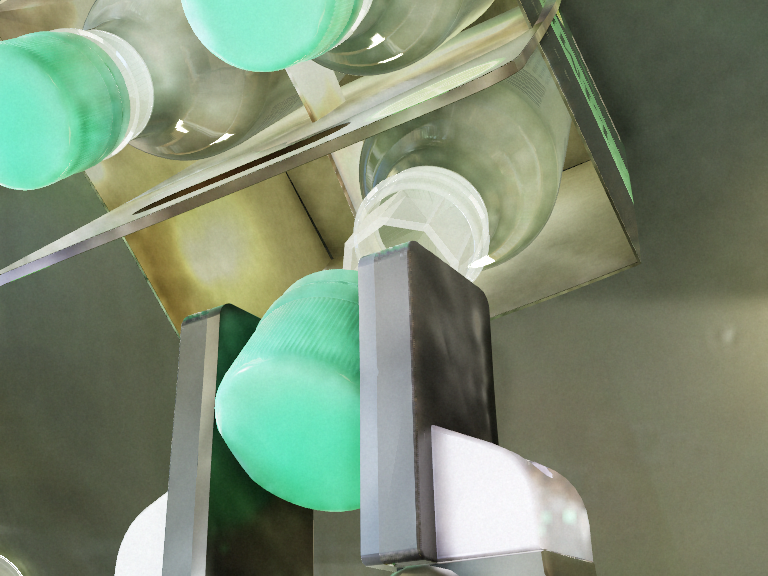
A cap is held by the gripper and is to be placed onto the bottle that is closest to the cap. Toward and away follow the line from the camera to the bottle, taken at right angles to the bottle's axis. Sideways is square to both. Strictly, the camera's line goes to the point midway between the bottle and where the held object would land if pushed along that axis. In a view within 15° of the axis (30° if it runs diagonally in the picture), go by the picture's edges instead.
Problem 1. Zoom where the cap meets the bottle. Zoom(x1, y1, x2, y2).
zoom(200, 130, 600, 530)
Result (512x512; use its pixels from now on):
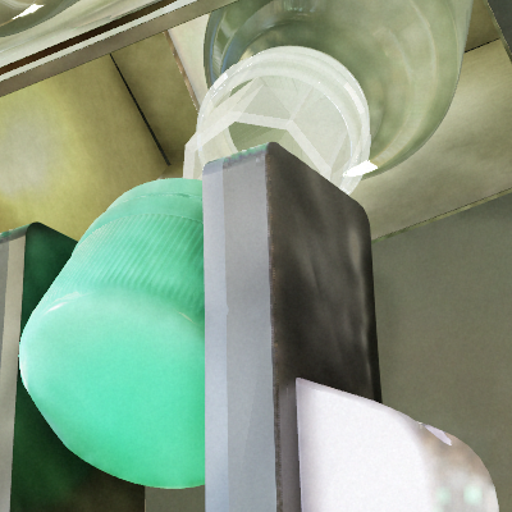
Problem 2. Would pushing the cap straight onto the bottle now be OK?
Not yet. Tilt the cap's rear end 12° closer to the camera, pivoting on its leading end. Then slide it straight on.
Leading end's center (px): x=201, y=275
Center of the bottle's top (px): x=253, y=185
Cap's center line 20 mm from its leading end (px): x=136, y=393
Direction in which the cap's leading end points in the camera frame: [0.29, -0.53, 0.80]
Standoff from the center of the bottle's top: 28 mm
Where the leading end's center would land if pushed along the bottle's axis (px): x=253, y=186
